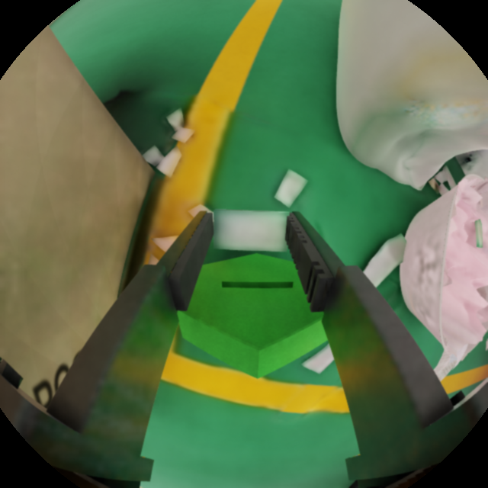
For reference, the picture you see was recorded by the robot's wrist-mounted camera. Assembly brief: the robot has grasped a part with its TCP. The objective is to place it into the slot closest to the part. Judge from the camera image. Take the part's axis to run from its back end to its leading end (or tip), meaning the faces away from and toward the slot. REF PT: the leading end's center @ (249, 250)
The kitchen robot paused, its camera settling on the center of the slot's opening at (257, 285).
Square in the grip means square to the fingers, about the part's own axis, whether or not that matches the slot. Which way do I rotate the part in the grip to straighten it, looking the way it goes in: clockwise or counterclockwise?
counterclockwise
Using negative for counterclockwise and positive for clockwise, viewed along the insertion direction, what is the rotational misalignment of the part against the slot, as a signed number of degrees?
+9.9°
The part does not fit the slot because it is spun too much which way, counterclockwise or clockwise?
clockwise
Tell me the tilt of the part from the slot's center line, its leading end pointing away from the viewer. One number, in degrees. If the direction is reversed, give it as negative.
1.0
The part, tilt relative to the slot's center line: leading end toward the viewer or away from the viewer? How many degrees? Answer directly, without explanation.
1.0° away
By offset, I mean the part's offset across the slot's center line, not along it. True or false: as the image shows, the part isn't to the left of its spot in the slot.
False
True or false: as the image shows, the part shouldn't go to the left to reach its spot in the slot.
True
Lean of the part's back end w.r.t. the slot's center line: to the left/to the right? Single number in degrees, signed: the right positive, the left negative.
-0.1
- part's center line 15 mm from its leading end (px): (249, 221)
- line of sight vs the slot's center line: 58.1°
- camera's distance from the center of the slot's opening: 11.3 cm
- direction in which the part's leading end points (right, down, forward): [0.01, 0.93, 0.36]
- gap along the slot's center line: 20.9 mm
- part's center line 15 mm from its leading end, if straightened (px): (249, 221)
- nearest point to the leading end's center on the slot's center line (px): (258, 250)
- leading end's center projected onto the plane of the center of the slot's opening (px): (249, 285)
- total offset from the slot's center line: 4.5 mm
